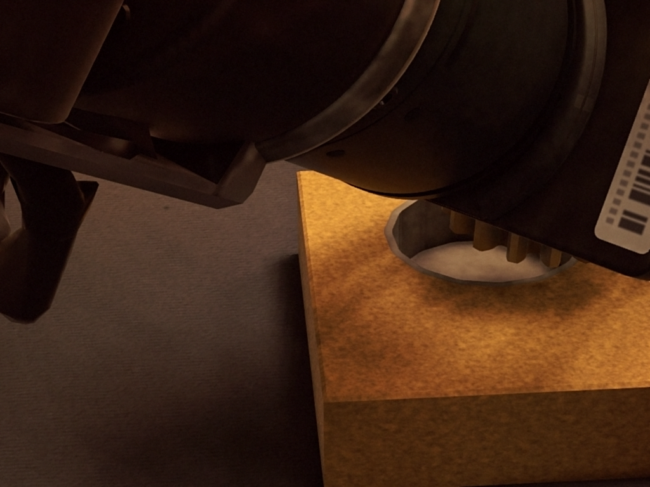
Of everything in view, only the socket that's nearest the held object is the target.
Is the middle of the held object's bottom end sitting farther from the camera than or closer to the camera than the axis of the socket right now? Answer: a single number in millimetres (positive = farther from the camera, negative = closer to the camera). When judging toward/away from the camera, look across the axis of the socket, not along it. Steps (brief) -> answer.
Lower end at (536, 215), socket at (486, 232)
Gap along the axis ≈ 10.9 mm
Pushed straight in, it lands at (534, 257)
Its miss has a component of 22.9 px closer to the camera
Scale that way ≈ 2.24 px/mm
Offset = 22.9 / 2.24 = 10.2 mm
So: -10.2
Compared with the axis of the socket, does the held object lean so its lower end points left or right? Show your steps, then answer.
Lower end at (536, 215)
10 mm back along its center line: (541, 177)
If it were straight, that would be at (539, 176)
The difference has a component of 2.7 px right
At about 4.57 px/mm, that's 2.7 / 4.57 = 0.6 mm
Its top leans asin(0.6 / 10) = 3° that way, so its lower end points left
So: left
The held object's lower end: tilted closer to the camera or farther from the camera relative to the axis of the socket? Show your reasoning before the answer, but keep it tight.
Lower end at (536, 215)
10 mm back along its center line: (541, 177)
If it were straight, that would be at (539, 176)
The difference has a component of 0.6 px closer to the camera
At about 2.18 px/mm, that's 0.6 / 2.18 = 0.3 mm
Its top leans asin(0.3 / 10) = 2° that way, so its lower end points farther from the camera
So: farther
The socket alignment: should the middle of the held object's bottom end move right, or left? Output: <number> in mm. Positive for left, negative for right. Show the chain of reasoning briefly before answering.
Lower end at (536, 215), socket at (486, 232)
Gap along the axis ≈ 10.9 mm
Pushed straight in, it lands at (534, 257)
Its miss has a component of 49.1 px right
Scale that way ≈ 4.39 px/mm
Offset = 49.1 / 4.39 = 11.2 mm
So: 11.2
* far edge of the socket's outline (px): (489, 186)
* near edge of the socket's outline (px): (483, 282)
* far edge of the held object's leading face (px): (538, 168)
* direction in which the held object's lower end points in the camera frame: [-0.05, 0.84, 0.54]
